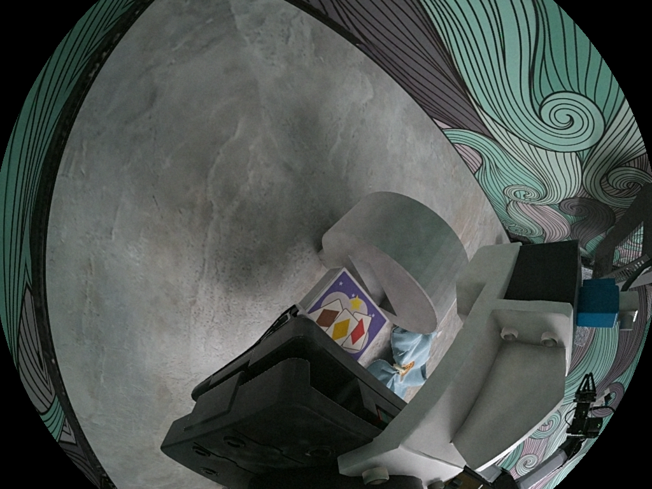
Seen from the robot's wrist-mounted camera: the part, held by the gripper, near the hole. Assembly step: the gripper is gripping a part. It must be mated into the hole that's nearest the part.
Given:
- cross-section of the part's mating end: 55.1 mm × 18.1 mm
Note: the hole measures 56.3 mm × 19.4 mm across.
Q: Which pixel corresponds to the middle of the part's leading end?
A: (361, 294)
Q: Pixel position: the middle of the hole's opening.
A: (375, 288)
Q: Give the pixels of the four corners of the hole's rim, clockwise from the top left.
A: (347, 254), (370, 263), (397, 316), (378, 306)
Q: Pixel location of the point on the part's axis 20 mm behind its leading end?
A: (344, 315)
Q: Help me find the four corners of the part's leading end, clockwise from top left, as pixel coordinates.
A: (331, 266), (344, 265), (390, 319), (374, 316)
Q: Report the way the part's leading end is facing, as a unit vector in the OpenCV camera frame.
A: [0.64, -0.65, 0.41]
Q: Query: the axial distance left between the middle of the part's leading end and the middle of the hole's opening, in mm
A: 4.9
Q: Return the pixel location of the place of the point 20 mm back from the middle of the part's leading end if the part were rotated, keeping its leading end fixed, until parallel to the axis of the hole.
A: (342, 314)
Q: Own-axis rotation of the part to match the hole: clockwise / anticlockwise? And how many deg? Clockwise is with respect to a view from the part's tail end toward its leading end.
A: 19° clockwise
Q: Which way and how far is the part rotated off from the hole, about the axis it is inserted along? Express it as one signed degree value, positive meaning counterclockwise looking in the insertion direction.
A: +19°
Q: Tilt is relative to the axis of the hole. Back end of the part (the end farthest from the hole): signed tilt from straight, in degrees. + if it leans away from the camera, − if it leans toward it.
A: -6°
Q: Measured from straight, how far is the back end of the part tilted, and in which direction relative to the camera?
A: 6°, toward the camera
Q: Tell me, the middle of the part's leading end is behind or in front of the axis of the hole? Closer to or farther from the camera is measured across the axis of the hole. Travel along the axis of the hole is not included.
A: Behind
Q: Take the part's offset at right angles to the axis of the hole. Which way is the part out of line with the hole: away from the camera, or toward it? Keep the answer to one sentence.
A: It is out of line away from the camera.
